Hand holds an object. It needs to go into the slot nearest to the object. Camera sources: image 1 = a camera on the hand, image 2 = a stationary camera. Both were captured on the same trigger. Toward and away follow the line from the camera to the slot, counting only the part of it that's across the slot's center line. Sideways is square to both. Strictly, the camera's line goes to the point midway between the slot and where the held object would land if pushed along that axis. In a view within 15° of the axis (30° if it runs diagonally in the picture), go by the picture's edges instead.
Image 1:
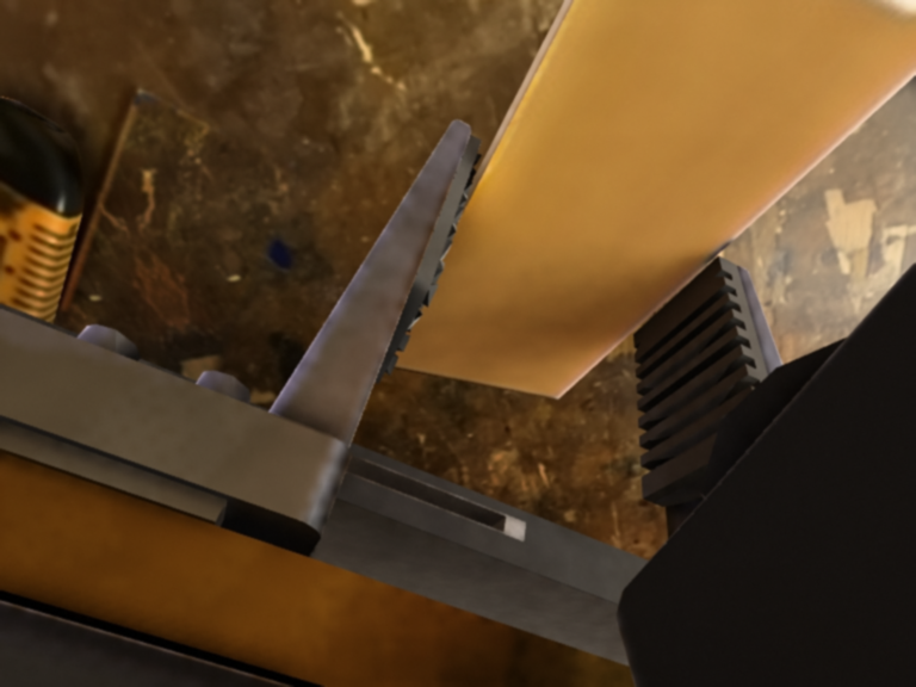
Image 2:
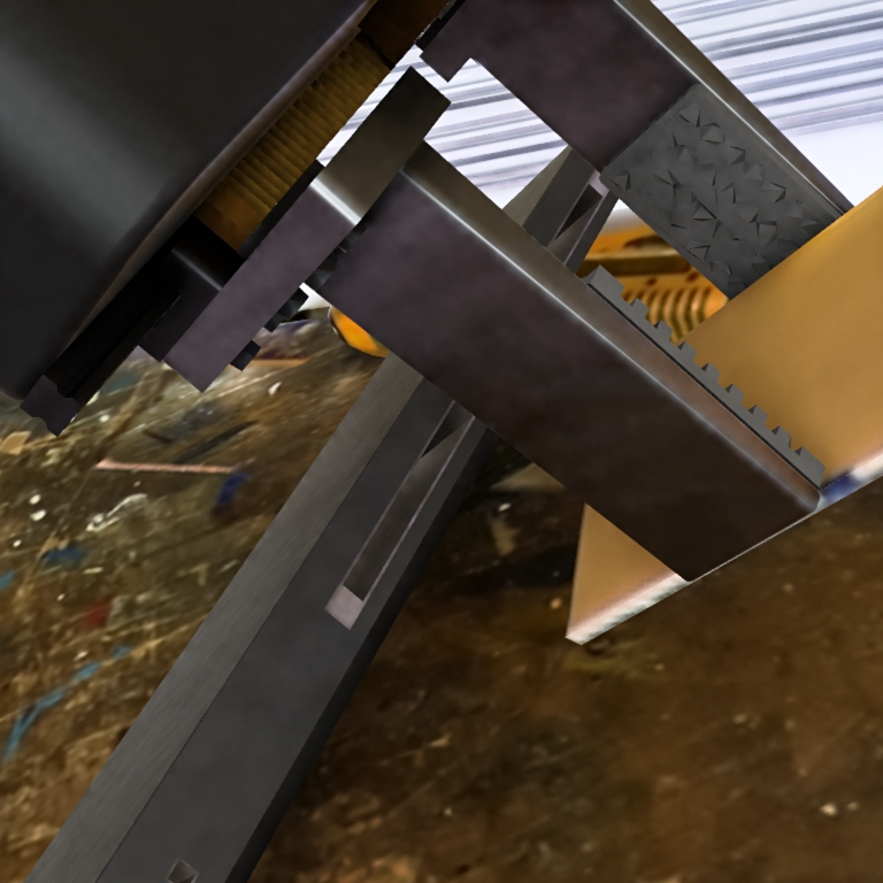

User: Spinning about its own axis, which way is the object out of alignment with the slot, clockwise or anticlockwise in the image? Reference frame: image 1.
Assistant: It's out anticlockwise.
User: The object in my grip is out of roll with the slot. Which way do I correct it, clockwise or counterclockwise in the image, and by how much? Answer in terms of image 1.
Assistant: Clockwise, by 15°.
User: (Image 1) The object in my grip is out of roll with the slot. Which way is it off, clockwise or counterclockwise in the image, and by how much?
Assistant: Counterclockwise, by 15°.
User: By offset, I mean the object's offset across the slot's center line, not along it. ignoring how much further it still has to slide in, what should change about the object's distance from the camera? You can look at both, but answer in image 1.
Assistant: make it closer
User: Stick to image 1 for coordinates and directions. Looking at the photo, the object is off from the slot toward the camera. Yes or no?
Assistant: No
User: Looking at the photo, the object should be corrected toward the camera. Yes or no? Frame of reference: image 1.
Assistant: Yes
